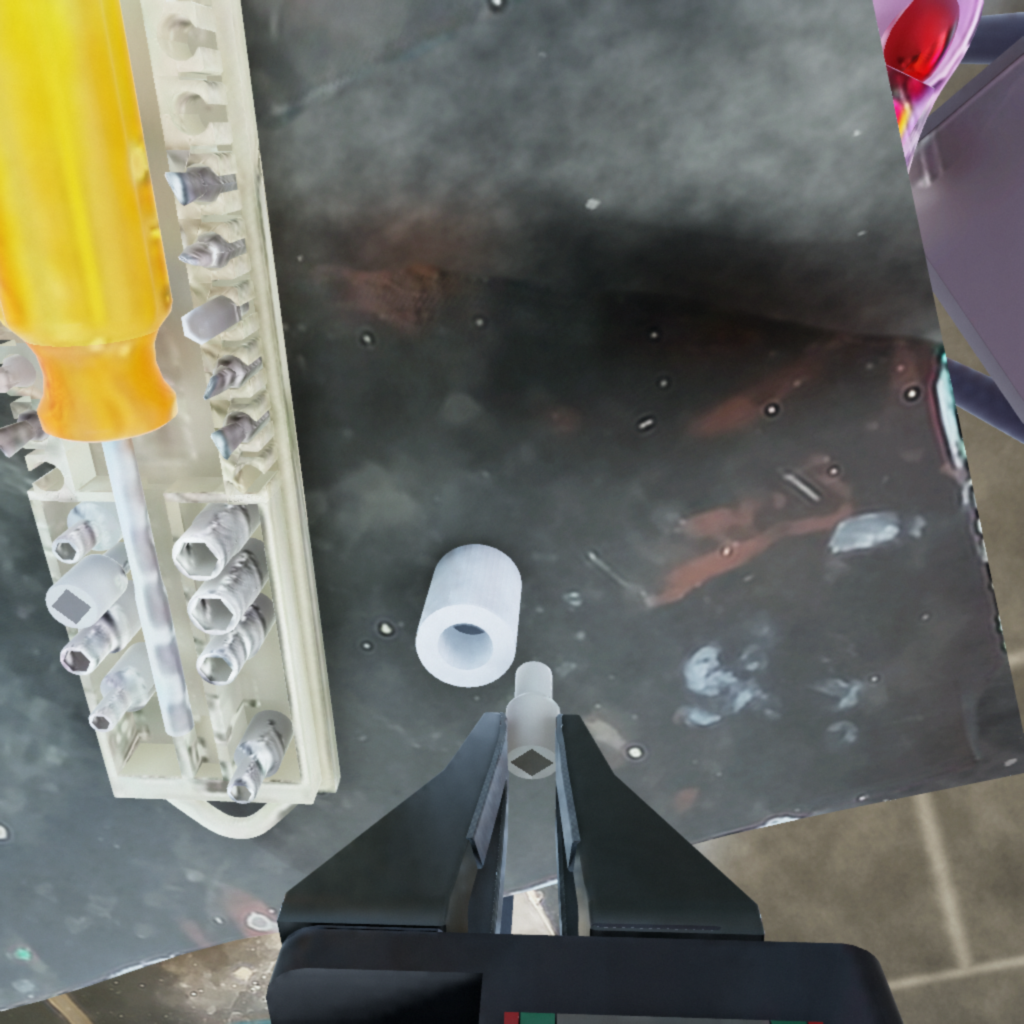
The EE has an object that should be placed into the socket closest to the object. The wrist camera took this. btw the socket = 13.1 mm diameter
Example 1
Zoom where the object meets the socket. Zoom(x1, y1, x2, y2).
zoom(360, 510, 690, 840)
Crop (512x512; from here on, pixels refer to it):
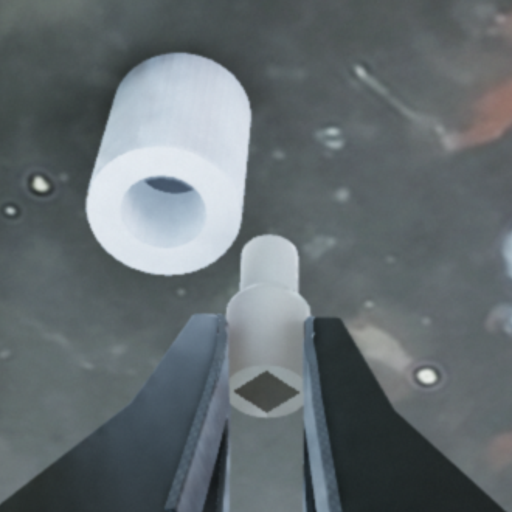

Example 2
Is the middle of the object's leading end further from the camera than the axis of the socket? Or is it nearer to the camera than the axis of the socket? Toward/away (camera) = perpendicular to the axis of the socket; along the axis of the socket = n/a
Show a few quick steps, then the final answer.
Leading end at (269, 253), socket at (163, 212)
Gap along the axis ≈ 3.7 mm
Pushed straight in, it lands at (270, 238)
Its miss has a component of 13.0 px further from the camera
Scale that way ≈ 5.45 px/mm
Offset = 13.0 / 5.45 = 2.4 mm
Answer: further

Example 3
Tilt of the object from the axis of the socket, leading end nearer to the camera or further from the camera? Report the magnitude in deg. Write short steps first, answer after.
If it were straight, the object would be seen about 36° from end-on
It's seen about 47° from end-on
Its rear end leans 47 - 36 = 11° further from the camera, so its leading end points nearer to the camera
Answer: 11° nearer

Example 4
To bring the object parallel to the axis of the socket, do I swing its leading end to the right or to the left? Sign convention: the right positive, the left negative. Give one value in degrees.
2

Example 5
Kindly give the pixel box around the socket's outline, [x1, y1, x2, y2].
[120, 175, 206, 248]

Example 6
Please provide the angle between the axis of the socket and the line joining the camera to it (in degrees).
35

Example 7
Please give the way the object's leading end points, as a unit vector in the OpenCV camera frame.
[0.04, -0.59, 0.81]

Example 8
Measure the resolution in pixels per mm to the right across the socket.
6.6

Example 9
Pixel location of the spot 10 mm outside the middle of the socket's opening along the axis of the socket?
(155, 252)

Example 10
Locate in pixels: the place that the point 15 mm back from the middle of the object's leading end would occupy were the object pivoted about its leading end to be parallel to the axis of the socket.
(266, 318)

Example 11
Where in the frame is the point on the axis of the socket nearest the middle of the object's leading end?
(160, 226)

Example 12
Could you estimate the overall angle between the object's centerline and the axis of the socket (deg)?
11
